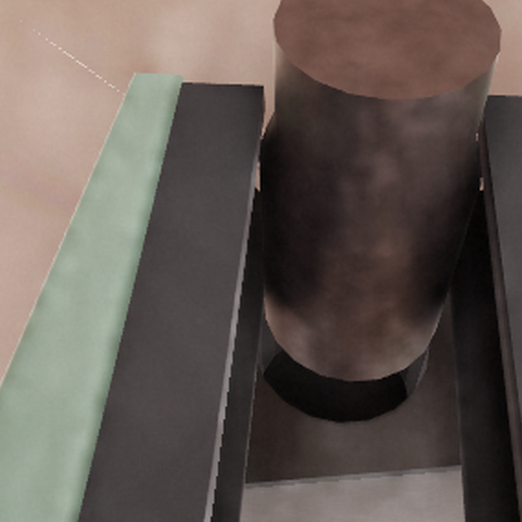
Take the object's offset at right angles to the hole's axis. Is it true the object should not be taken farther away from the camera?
No
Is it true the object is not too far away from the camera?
Yes
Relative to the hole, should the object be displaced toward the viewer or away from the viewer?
Away from the viewer
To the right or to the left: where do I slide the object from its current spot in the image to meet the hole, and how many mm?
To the left, 1 mm
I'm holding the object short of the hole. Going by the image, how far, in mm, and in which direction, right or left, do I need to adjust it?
1 mm, left
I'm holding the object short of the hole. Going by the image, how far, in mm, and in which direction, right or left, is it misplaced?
1 mm, right
